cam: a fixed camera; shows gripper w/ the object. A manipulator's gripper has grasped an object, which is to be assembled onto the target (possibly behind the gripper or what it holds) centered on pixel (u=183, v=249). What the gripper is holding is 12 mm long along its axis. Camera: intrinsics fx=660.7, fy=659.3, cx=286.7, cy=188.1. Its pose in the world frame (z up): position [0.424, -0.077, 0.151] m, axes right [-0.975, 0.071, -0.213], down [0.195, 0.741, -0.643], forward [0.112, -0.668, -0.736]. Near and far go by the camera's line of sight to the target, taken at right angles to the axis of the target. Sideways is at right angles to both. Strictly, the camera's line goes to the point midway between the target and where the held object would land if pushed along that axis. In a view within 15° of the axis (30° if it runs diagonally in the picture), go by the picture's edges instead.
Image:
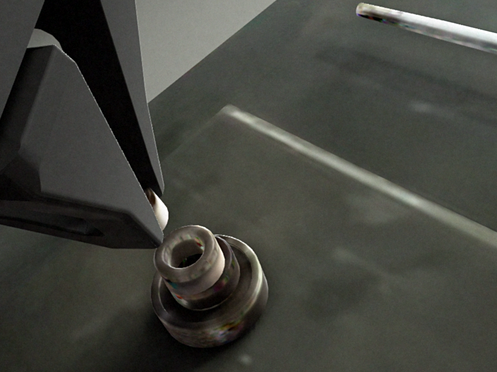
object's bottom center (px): [147, 221]
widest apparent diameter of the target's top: 67 px
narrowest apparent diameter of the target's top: 48 px
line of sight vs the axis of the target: 41°
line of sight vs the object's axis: 35°
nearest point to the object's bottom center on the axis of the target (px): [175, 236]
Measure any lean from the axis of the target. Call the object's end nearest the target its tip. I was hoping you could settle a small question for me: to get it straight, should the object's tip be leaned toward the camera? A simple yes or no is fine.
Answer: Yes
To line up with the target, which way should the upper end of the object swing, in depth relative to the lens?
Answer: Away from the lens
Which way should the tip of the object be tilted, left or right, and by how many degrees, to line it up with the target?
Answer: Left, 8 degrees
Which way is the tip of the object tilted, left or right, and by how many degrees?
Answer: Right, 8 degrees
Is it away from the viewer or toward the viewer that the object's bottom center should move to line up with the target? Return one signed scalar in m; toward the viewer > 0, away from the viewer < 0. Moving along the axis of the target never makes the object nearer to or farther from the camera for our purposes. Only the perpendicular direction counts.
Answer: +0.0091
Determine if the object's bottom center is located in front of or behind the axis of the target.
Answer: behind
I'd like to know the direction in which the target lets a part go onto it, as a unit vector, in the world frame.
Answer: [0.00, 0.00, -1.00]
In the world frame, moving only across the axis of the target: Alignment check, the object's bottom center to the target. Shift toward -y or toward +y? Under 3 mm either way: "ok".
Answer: +y
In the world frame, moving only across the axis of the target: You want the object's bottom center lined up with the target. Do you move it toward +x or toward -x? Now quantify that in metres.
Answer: -x, 0.0075 m
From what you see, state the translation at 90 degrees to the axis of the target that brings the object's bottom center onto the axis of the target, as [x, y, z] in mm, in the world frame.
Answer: [-7.5, 6.5, 0.0]
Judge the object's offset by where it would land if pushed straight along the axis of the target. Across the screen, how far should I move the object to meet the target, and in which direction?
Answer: 3.9 mm to the right
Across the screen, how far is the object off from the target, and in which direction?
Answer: 3.9 mm to the left
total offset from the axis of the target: 0.0099 m
